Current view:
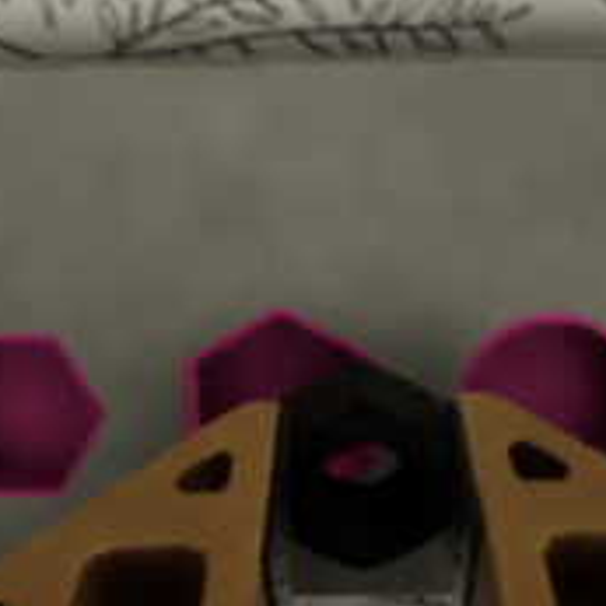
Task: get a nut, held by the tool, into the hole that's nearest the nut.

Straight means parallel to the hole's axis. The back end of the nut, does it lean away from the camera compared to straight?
Yes
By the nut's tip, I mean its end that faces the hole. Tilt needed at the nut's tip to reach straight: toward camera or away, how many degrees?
Away, 11.0°
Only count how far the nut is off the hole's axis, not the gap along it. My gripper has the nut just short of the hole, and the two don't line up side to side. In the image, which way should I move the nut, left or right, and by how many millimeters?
Left, 9 mm
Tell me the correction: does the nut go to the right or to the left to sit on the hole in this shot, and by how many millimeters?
To the left, 9 millimeters
